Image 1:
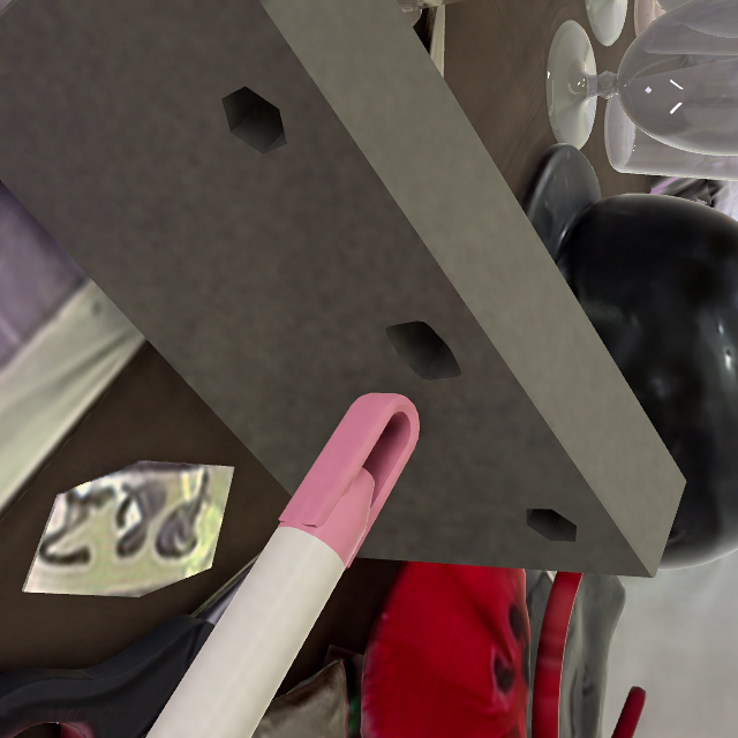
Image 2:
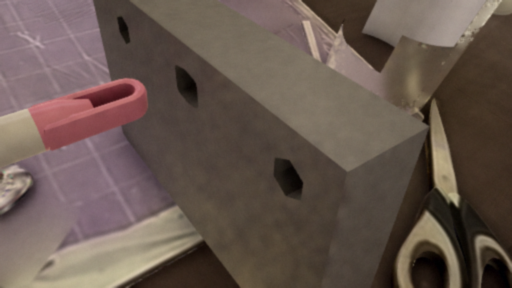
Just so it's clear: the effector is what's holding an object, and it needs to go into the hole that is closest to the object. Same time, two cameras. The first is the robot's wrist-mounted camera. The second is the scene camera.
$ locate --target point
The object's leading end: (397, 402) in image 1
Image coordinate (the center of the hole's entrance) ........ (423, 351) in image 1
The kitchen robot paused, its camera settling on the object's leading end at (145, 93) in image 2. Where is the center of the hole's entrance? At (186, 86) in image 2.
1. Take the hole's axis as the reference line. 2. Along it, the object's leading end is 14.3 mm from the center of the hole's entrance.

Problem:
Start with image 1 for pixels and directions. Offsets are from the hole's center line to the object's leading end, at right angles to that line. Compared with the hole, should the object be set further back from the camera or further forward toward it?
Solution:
Further back
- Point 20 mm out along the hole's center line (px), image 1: (377, 428)
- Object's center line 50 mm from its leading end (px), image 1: (254, 643)
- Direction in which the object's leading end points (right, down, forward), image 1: [0.45, -0.71, 0.54]
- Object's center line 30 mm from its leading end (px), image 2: (47, 126)
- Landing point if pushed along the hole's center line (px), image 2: (185, 80)
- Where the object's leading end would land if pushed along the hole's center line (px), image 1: (429, 348)
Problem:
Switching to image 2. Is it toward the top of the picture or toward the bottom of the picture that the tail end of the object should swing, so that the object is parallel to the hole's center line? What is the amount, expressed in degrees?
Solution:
0 deg
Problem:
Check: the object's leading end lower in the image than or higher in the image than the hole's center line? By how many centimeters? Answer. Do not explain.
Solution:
Higher, 0.21 cm
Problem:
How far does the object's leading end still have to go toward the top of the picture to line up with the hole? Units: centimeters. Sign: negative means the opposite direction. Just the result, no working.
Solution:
-0.21
